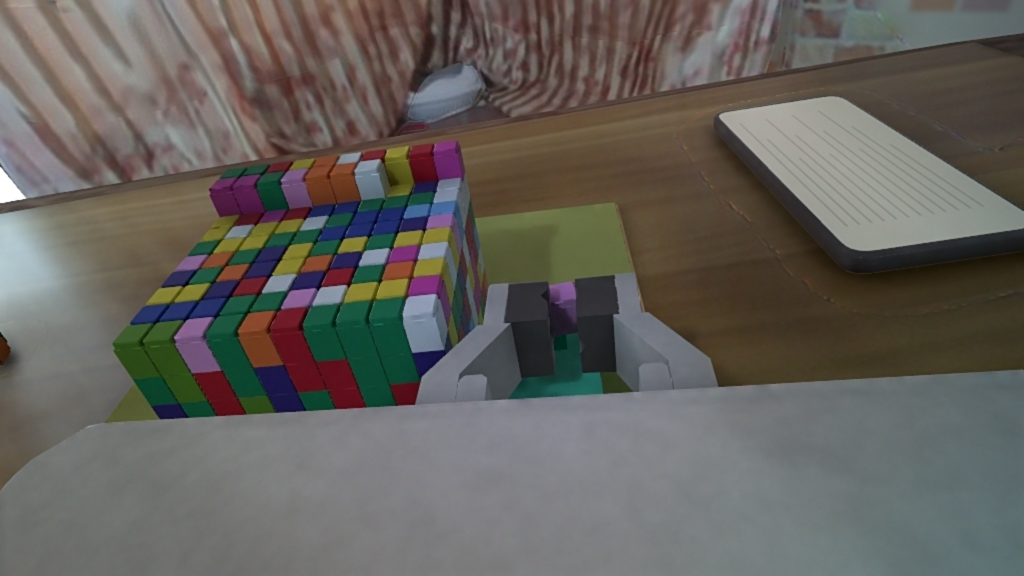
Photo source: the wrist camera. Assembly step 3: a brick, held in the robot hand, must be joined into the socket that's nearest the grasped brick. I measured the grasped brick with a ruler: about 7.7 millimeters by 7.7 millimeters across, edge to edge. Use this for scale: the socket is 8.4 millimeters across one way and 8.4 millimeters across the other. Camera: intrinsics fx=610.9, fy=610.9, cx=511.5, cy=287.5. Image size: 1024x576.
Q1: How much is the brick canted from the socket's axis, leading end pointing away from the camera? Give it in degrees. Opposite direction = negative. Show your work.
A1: If it were straight, the brick would be seen about 51° from end-on
It's seen about 47° from end-on
Its rear end leans 51 - 47 = 4° towards the camera, so its leading end points away from the camera
Answer: 4

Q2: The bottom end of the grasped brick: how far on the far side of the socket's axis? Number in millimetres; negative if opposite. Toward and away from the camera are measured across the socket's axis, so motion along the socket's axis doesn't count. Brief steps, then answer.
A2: Leading end at (565, 324), socket at (551, 341)
Gap along the axis ≈ 12.8 mm
Pushed straight in, it lands at (570, 360)
Its miss has a component of 21.3 px towards the camera
Scale that way ≈ 2.36 px/mm
Offset = 21.3 / 2.36 = 9.0 mm
Answer: -9.0

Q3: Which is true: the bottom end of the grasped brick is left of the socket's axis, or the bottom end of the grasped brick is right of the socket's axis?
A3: Right

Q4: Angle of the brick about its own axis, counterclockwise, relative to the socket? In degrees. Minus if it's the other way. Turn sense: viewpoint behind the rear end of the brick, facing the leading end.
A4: 7

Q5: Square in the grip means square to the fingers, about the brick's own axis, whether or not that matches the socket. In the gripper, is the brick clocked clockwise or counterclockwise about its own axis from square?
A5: Counterclockwise

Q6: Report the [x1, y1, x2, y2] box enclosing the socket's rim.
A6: [537, 330, 567, 352]

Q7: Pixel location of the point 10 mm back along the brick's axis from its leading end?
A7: (562, 296)

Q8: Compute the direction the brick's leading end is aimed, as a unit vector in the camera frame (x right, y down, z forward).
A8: [0.15, 0.76, 0.63]

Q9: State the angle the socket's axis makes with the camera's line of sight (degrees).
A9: 50

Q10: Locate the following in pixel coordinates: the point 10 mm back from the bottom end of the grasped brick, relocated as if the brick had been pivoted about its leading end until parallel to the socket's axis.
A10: (562, 294)

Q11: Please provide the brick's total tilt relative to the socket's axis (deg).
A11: 4
